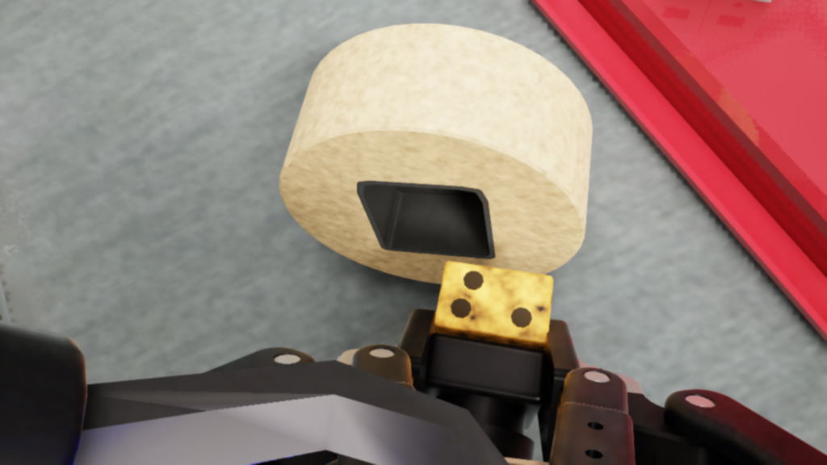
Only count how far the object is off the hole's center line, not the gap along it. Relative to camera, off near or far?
Near
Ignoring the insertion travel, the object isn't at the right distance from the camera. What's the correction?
Move it farther from the camera.
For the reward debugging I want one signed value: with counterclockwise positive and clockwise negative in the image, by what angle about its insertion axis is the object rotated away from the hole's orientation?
-7°
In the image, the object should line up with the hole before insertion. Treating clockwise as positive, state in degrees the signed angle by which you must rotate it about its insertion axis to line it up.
-7°
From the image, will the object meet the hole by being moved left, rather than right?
Yes
